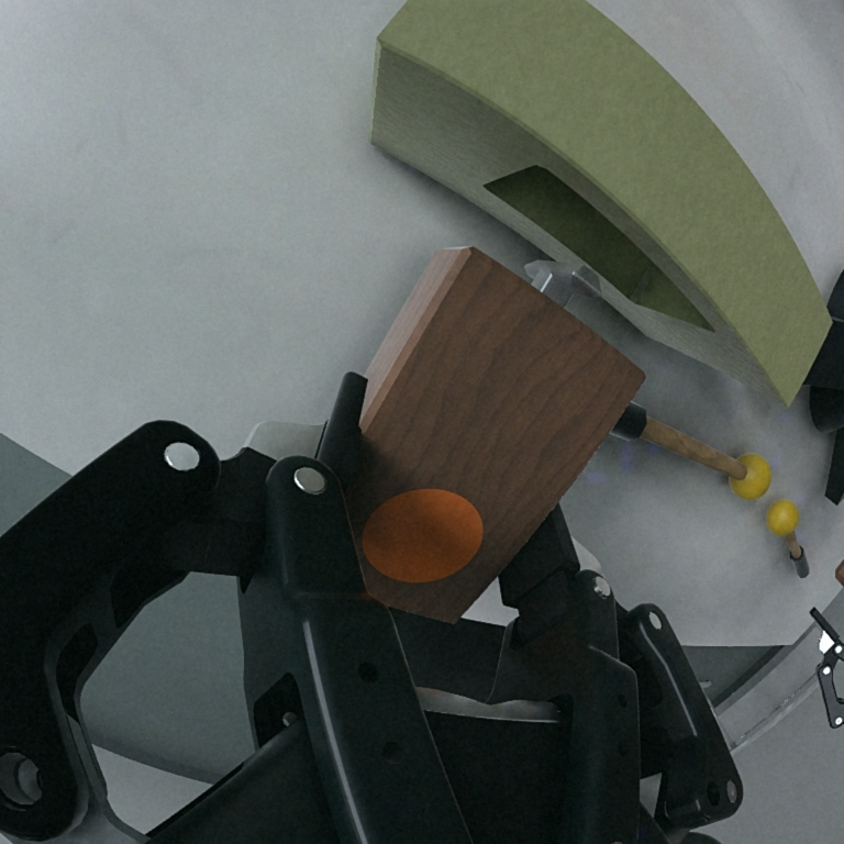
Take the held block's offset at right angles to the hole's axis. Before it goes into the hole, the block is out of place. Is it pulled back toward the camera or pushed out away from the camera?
Pushed out
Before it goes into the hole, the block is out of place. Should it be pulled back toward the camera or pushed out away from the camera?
Pulled back
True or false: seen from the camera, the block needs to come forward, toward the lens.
True
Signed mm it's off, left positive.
4.9 mm
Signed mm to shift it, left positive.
-4.9 mm
